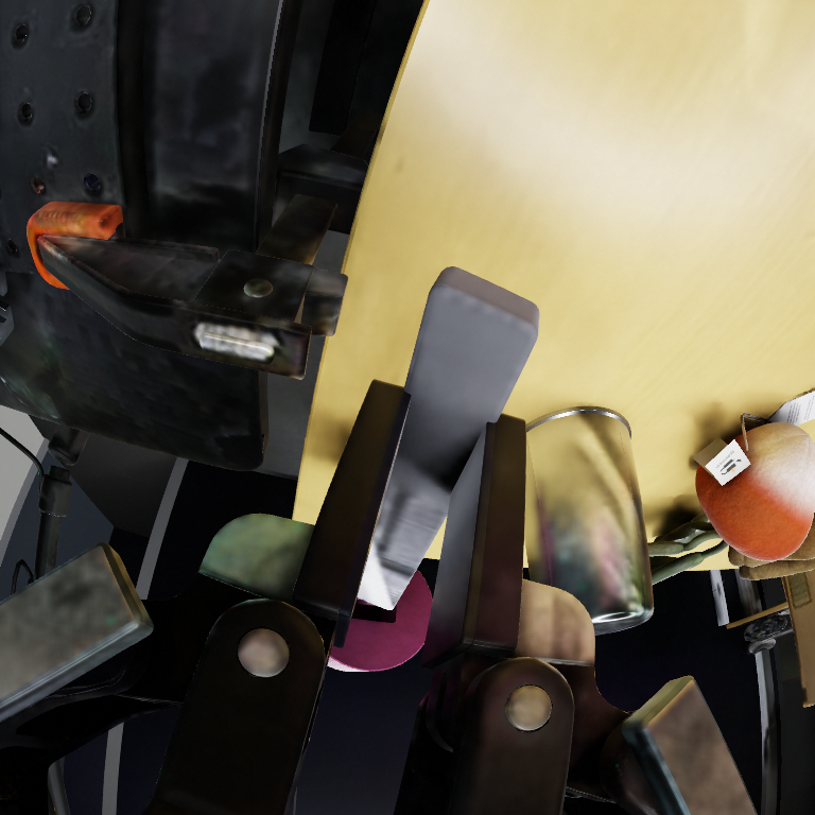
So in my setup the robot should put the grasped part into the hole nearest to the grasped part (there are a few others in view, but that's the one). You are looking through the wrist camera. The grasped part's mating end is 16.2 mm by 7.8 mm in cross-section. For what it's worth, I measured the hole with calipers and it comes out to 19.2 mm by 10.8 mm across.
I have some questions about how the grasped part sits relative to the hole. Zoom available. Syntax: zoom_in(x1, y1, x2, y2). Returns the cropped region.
zoom_in(320, 540, 460, 680)
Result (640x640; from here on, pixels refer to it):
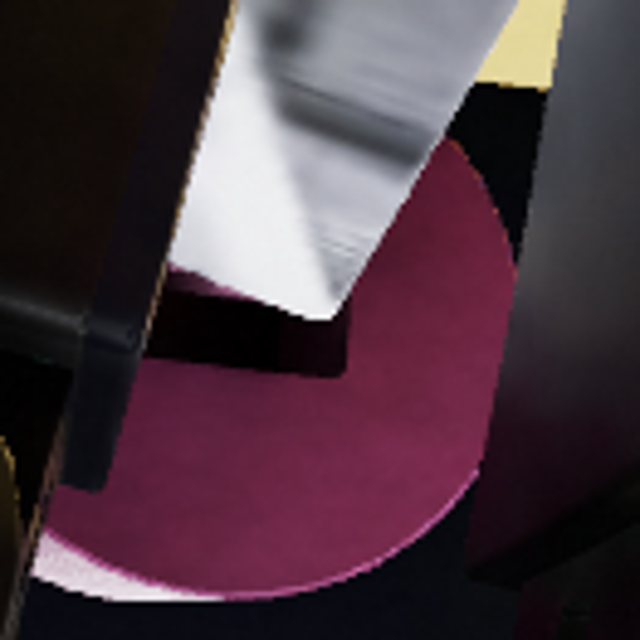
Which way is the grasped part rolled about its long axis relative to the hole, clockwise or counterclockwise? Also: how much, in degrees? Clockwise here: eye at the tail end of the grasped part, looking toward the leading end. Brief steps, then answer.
Across its leading end, its midline runs from [161, 217] to [342, 286]
Matched to the hole, that would run from [155, 241] to [347, 262]
So it's rolled about 16° clockwise
So: clockwise, 16°
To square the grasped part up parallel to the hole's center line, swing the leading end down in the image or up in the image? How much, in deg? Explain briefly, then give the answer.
Leading end at [252, 252]
30 mm back along its center line: [308, 124]
If it were straight, that would be at [349, 170]
The difference has a component of 44.2 px up in the image
At about 14.15 px/mm, that's 44.2 / 14.15 = 3.1 mm
Its tail end leans asin(3.1 / 30) = 6° that way, so its leading end points down in the image
So: up, 6°
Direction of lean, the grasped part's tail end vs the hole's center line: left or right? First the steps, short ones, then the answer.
Leading end at [252, 252]
30 mm back along its center line: [308, 124]
If it were straight, that would be at [349, 170]
The difference has a component of 40.7 px left
At about 14.7 px/mm, that's 40.7 / 14.7 = 2.8 mm
Its tail end leans asin(2.8 / 30) = 5° that way, so its leading end points right
So: left
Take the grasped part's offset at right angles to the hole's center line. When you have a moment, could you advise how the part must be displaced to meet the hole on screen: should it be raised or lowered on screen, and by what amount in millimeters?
Lowered, 4.2 mm
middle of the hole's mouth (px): [233, 303]
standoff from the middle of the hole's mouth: 1.0 mm
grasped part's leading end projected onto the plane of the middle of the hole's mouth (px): [249, 254]
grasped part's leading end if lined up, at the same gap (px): [236, 301]
